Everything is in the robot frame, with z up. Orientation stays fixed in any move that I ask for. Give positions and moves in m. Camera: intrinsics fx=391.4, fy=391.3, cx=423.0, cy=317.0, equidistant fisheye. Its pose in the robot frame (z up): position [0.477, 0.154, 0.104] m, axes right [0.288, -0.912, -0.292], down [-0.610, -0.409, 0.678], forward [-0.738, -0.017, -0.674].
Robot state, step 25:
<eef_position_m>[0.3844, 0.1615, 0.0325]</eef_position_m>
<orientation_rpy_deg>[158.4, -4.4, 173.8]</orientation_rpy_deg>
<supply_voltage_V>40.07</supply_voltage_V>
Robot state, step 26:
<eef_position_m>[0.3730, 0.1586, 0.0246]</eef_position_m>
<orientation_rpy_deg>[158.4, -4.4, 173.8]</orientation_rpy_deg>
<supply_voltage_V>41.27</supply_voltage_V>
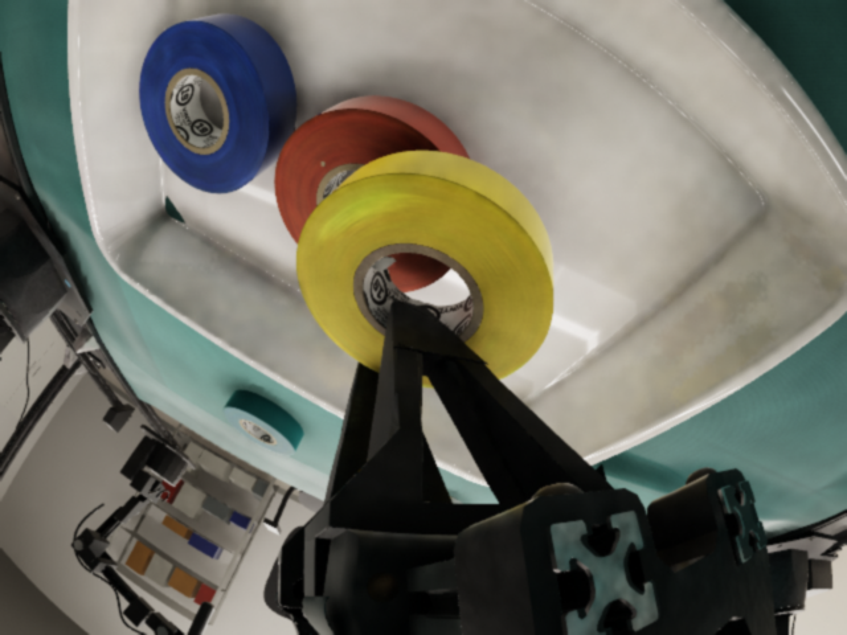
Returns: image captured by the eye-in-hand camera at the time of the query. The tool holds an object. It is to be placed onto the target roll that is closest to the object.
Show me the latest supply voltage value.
41.27 V
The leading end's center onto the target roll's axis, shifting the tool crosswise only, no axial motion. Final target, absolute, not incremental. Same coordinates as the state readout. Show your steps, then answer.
Now at [0.3730, 0.1586, 0.0246]
Move by [-0.0023, 0.0303, 0.0000]
x: 0.3730 - 0.0023 = 0.3707
y: 0.1586 + 0.0303 = 0.1889
z: 0.0246 + 0.0000 = 0.0246
Answer: [0.3707, 0.1889, 0.0246]
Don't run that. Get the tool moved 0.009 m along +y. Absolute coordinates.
[0.3730, 0.1676, 0.0246]
